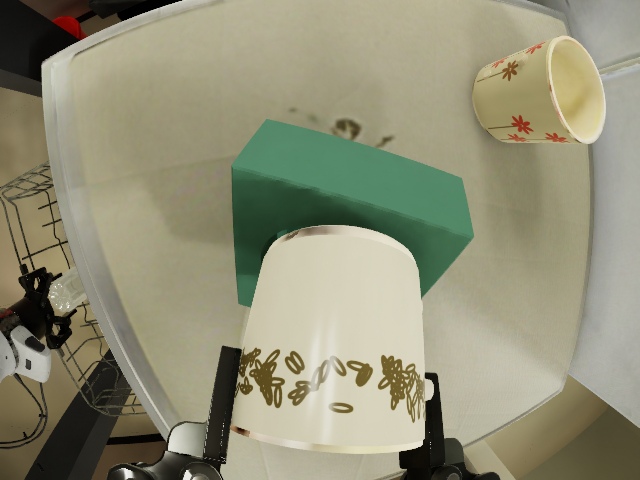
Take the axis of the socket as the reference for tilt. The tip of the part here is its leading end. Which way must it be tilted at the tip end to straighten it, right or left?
right
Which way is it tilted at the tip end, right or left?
left
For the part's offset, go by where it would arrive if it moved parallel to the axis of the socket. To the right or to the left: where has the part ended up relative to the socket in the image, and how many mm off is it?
To the right, 4 mm
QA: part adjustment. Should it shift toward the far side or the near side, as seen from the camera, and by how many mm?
Far side, 20 mm
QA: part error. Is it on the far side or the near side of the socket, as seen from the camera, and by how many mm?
Near side, 20 mm
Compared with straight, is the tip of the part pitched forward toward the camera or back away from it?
The tip is pitched forward toward the camera.
